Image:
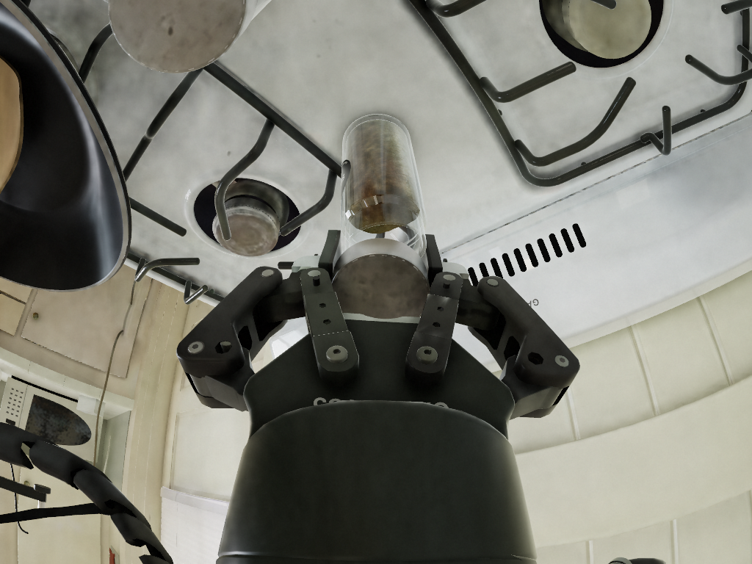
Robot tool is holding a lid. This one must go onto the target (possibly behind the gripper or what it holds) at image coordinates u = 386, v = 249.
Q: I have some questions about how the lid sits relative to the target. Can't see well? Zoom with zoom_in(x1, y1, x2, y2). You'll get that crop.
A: zoom_in(270, 140, 470, 340)
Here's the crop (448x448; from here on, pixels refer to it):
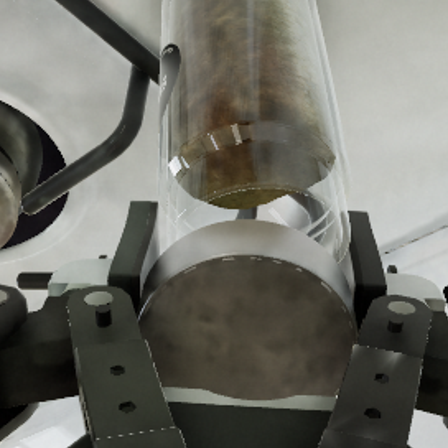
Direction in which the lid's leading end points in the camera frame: [0.02, -0.57, 0.82]
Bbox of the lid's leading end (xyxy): [141, 218, 352, 392]

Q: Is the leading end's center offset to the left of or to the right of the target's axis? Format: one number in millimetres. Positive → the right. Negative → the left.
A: -3.9

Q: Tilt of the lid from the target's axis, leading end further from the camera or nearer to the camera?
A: Further

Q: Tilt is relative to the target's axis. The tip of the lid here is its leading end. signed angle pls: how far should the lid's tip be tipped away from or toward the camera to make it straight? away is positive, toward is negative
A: -23°
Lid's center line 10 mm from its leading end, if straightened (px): (249, 353)

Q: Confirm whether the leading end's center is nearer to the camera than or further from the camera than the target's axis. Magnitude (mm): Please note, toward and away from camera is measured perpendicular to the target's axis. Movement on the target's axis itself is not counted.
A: 7.9 mm further

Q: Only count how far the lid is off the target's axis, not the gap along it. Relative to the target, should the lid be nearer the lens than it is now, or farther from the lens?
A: Nearer
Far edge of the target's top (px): (262, 296)
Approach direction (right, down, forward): [-0.05, -0.84, 0.53]
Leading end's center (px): (246, 311)
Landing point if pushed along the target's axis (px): (243, 268)
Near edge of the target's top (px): (255, 182)
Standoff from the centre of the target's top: 11.4 mm
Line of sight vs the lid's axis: 34 degrees

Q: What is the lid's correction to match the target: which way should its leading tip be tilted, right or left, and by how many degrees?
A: Left, 2 degrees
